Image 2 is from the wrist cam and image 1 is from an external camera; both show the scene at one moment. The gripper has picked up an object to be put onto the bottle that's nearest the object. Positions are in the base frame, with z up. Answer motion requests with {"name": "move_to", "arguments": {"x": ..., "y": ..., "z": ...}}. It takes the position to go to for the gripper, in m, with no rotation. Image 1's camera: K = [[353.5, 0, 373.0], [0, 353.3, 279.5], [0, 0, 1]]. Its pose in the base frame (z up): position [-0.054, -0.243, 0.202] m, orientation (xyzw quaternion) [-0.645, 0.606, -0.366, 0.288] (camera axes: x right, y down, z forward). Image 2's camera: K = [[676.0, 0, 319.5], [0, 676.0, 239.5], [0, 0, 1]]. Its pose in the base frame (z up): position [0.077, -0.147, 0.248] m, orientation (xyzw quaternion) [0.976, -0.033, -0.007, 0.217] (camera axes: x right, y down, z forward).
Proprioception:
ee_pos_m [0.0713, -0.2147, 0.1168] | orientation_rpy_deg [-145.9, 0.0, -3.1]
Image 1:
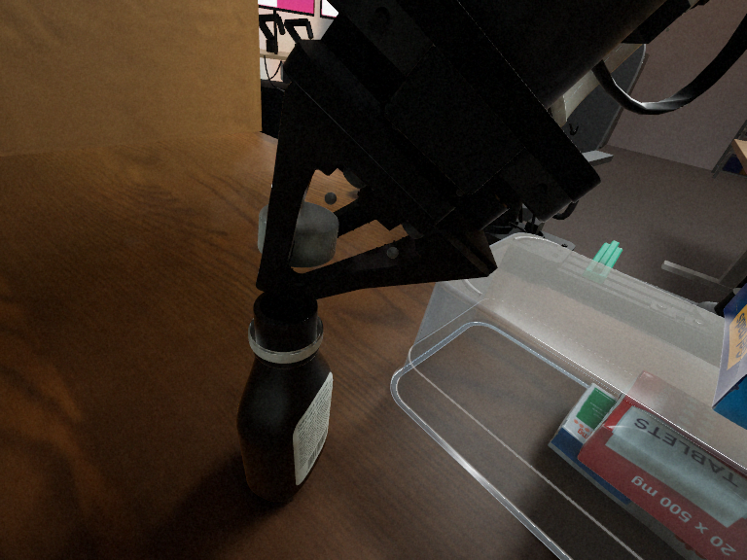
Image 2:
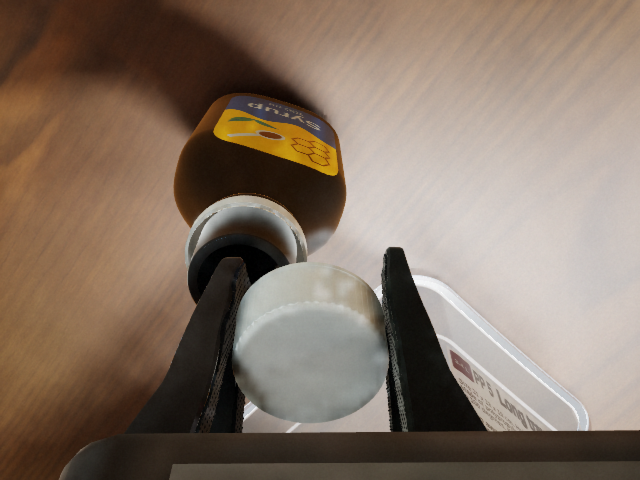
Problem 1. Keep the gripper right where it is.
{"name": "move_to", "arguments": {"x": 0.0713, "y": -0.2147, "z": 0.1168}}

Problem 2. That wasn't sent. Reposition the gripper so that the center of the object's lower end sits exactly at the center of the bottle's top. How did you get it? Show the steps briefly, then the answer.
Now at [0.0713, -0.2147, 0.1168]
Move by [-0.0161, 0.0016, -0.0168]
x: 0.0713 - 0.0161 = 0.0552
y: -0.2147 + 0.0016 = -0.2131
z: 0.1168 - 0.0168 = 0.1000
Final answer: {"name": "move_to", "arguments": {"x": 0.0552, "y": -0.2131, "z": 0.1000}}

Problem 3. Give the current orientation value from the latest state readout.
[-145.9, 0.0, -3.1]
